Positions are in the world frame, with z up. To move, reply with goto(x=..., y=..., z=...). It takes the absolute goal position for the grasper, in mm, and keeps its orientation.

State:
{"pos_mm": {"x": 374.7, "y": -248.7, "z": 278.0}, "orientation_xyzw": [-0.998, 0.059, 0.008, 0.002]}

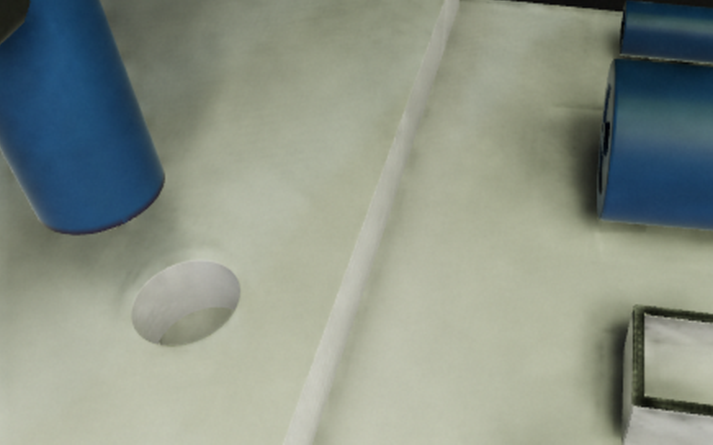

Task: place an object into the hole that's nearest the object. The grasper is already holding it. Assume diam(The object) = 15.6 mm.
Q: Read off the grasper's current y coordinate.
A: -248.7 mm
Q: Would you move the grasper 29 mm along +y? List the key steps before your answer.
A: Now at {"x": 374.7, "y": -248.7, "z": 278.0}
Move by {"x": 0.0, "y": 29.0, "z": 0.0}
x: 374.7 + 0.0 = 374.7
y: -248.7 + 29.0 = -219.7
z: 278.0 + 0.0 = 278.0
Answer: goto(x=374.7, y=-219.7, z=278.0)
